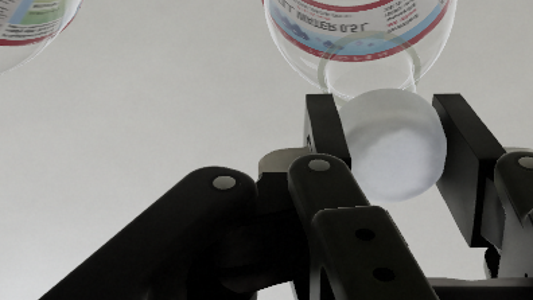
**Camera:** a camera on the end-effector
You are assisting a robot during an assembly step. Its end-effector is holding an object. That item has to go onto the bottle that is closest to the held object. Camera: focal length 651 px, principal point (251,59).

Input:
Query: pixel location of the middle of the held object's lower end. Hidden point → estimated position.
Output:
(383,133)

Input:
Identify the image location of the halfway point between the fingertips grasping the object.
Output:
(379,126)

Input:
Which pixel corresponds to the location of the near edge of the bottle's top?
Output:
(367,64)

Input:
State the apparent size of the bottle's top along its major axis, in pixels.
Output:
88 px

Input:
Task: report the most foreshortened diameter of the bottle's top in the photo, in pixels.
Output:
65 px

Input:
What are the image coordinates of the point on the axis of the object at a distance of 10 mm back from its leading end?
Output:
(390,158)

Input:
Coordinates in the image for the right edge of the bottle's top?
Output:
(416,92)

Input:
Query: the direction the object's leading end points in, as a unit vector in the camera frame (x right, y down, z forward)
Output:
[0.01, -0.50, 0.86]

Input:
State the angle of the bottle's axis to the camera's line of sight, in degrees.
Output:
41°

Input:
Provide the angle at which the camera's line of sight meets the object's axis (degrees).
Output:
38°

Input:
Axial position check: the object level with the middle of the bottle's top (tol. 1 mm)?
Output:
no

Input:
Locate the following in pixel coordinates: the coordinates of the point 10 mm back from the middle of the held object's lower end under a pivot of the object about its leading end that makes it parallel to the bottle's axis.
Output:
(388,162)

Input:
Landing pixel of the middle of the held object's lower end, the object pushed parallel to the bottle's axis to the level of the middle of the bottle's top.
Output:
(380,114)

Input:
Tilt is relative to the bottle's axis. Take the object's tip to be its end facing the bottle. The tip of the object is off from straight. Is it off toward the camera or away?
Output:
away

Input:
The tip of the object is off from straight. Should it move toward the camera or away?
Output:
toward

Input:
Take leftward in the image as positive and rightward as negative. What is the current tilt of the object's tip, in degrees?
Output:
4°

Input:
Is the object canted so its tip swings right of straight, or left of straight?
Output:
Left

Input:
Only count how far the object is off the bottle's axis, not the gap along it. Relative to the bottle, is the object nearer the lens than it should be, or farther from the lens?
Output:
Farther
